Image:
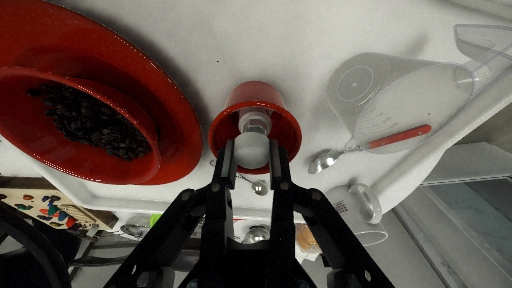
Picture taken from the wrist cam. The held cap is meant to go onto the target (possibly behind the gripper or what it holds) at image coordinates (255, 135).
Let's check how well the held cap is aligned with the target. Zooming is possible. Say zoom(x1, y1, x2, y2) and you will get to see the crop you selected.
zoom(190, 100, 290, 200)
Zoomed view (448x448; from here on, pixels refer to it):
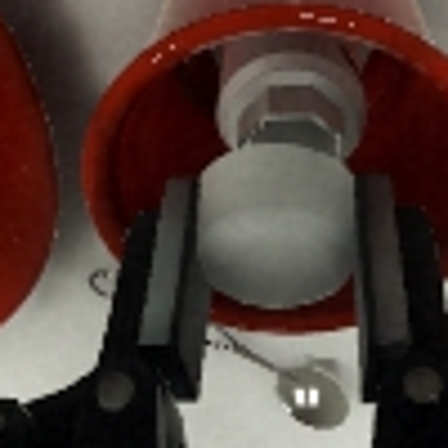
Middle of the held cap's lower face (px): x=277, y=200
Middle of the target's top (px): x=293, y=159
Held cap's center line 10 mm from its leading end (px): x=276, y=242
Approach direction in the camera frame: [-0.01, -0.64, 0.77]
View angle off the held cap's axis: 50.8°
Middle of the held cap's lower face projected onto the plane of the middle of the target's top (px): x=279, y=133
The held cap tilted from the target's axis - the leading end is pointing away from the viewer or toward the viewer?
Toward
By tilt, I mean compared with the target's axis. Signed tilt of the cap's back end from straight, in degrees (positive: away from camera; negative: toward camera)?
+10.9°
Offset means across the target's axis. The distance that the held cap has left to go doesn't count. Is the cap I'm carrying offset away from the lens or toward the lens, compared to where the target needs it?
It's offset toward the lens.
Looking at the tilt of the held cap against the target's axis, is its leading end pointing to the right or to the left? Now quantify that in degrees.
0.8° right
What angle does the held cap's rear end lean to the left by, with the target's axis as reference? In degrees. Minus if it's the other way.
0.8
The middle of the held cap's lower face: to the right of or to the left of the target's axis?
Left
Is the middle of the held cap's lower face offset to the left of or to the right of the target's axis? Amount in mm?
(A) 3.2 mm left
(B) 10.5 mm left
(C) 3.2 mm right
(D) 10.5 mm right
A
